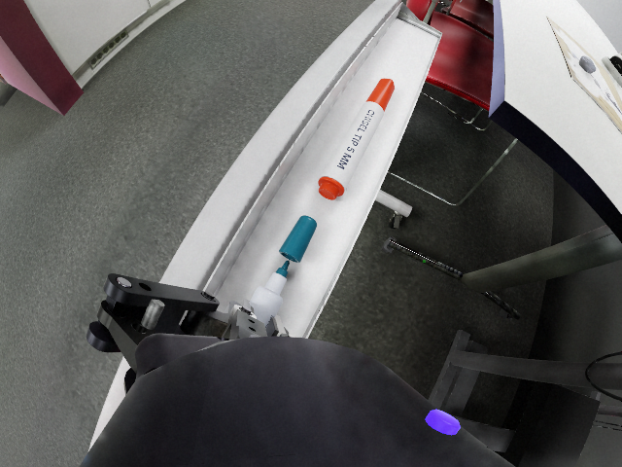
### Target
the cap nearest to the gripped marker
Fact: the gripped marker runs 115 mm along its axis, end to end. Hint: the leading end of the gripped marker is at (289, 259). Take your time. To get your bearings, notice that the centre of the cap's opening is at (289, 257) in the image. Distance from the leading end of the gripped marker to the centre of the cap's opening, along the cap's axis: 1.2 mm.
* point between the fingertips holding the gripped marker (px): (253, 322)

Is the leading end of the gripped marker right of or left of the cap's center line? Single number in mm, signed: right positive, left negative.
0.7

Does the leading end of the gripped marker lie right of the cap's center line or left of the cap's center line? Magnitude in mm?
right, 0.7 mm
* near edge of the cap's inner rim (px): (289, 256)
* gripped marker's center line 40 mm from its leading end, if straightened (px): (259, 313)

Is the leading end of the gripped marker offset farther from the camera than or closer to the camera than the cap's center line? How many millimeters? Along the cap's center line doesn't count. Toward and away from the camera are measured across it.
Hard to tell from this view: probably between 9.0 mm closer and 7.0 mm farther. A closer look or another angle would help.
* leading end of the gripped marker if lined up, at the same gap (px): (288, 259)
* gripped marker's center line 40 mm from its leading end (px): (259, 314)
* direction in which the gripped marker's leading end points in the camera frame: [0.45, -0.84, 0.32]
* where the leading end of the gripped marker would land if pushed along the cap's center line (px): (289, 257)
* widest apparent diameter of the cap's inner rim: 18 px
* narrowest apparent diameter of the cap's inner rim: 3 px
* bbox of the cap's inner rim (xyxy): [281, 252, 296, 261]
